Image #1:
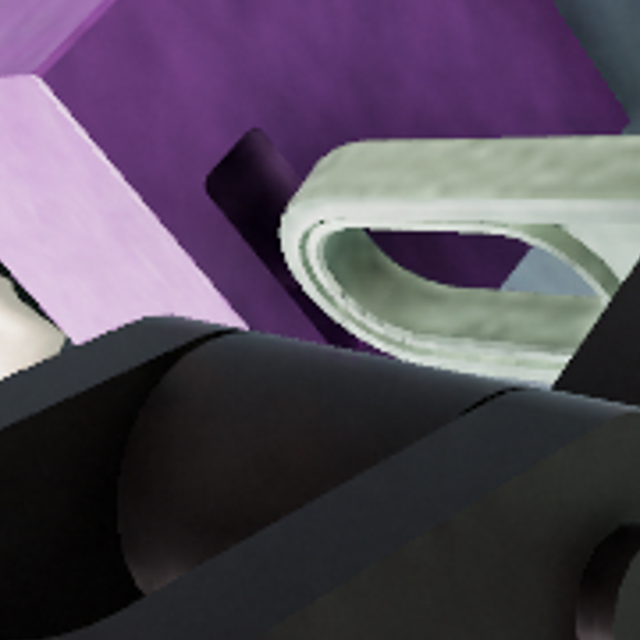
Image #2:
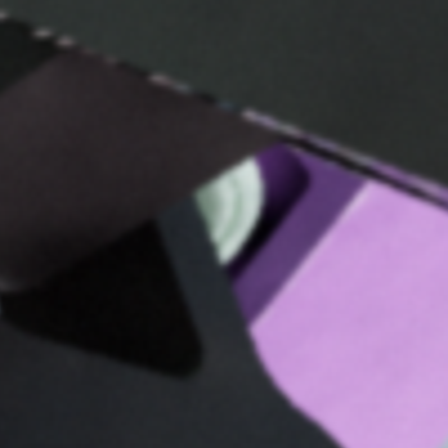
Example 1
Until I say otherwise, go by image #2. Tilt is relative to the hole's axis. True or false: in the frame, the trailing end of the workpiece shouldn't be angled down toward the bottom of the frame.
False

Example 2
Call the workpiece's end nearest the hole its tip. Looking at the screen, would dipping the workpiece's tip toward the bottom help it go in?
No
